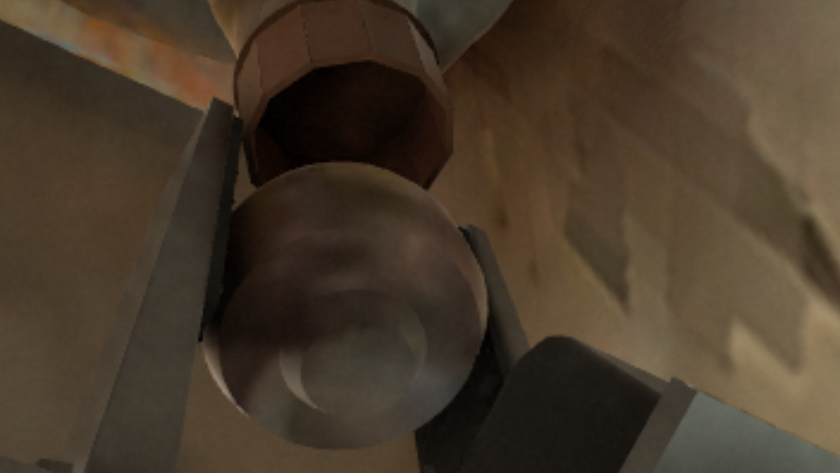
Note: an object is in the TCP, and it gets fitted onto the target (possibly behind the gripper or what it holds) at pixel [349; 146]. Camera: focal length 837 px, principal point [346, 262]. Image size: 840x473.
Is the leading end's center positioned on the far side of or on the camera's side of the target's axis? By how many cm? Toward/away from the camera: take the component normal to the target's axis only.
1.0 cm to the far side
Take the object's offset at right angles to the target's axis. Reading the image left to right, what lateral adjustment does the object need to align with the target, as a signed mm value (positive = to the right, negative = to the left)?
+7 mm
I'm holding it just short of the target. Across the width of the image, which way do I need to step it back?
To the right.
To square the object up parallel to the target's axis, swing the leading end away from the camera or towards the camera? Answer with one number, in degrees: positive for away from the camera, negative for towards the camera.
-19
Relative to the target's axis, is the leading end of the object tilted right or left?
left
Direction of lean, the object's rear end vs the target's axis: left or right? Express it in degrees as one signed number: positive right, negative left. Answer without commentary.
3
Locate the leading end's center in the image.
[335, 279]
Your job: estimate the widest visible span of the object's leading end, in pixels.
254
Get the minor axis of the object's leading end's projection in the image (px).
221
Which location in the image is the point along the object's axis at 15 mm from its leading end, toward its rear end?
[347, 327]
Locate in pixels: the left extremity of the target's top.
[244, 166]
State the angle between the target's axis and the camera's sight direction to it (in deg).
39
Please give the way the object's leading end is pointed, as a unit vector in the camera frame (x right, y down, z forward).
[-0.13, -0.46, 0.88]
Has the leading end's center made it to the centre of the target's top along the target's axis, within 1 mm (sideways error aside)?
no
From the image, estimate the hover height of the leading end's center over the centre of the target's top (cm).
2.0
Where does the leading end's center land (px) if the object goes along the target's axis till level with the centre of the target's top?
[321, 195]
